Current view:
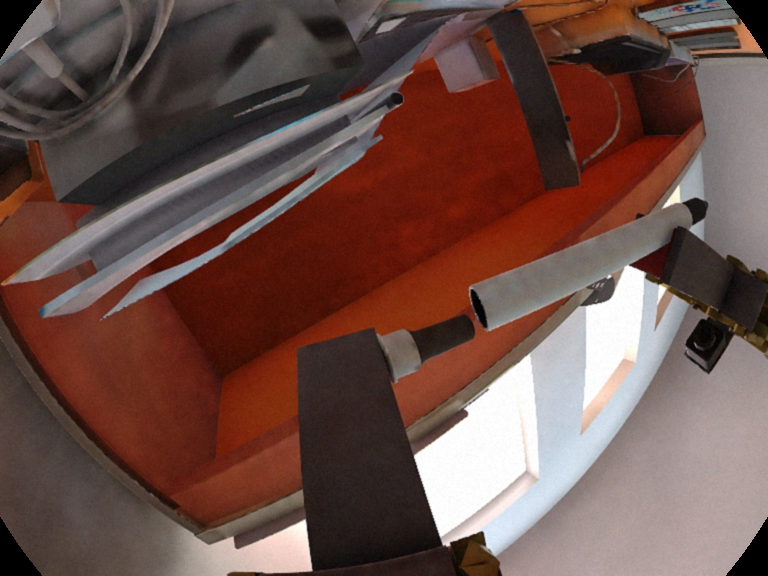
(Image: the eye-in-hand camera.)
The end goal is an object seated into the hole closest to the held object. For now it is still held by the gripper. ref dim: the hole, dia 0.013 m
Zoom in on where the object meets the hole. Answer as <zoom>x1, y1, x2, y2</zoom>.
<zoom>340, 240, 530, 430</zoom>
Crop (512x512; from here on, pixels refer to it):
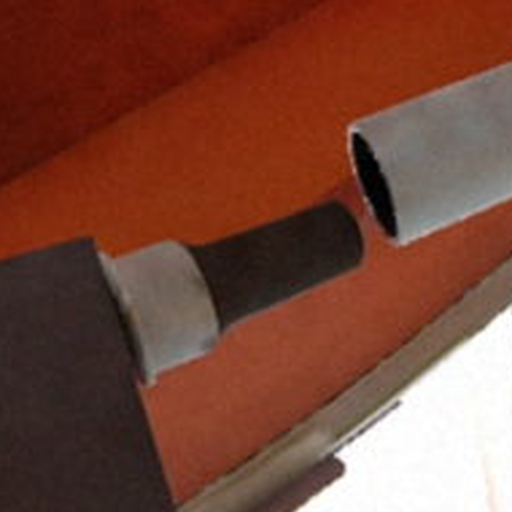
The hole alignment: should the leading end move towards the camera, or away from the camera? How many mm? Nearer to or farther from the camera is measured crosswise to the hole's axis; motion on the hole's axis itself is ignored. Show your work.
Leading end at [347, 232], hole at [373, 185]
Gap along the axis ≈ 4.8 mm
Pushed straight in, it lands at [385, 216]
Its miss has a component of 0.4 px towards the camera
Scale that way ≈ 1.89 px/mm
Offset = 0.4 / 1.89 = 0.2 mm
Final answer: Away, 0.2 mm
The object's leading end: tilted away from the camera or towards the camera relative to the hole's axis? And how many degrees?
Away, 14°
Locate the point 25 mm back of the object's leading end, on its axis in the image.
[141, 313]
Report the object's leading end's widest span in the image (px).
73 px
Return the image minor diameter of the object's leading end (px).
29 px
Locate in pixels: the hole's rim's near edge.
[384, 178]
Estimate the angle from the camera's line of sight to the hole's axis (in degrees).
78°
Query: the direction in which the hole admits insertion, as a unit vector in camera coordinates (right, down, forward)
[0.93, -0.36, -0.04]
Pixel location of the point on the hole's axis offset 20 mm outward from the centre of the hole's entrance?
[209, 249]
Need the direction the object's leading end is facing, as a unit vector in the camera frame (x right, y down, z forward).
[0.93, -0.31, 0.19]
